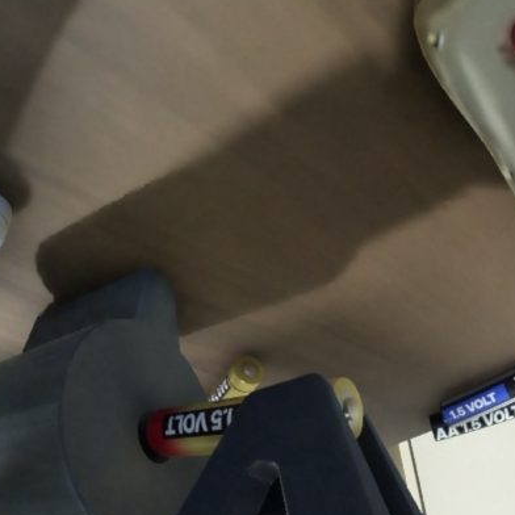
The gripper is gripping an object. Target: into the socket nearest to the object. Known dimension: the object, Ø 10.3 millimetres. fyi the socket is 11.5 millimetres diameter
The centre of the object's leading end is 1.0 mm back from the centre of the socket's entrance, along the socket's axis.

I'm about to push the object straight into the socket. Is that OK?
Not yet. Swing the object's rear end 4.9° up in the image and 13.3° away from the camera, pivoting on its leading end. Move the object 2 mm toward the camera. Then push it straight in.
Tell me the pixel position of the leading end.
[164, 432]
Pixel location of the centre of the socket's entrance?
[155, 436]
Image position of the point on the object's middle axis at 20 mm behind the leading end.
[236, 425]
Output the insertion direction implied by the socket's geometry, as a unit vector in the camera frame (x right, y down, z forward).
[-0.91, 0.34, 0.25]
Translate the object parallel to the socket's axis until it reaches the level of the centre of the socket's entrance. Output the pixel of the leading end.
[160, 433]
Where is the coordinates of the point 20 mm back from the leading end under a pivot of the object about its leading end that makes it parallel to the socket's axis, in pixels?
[247, 412]
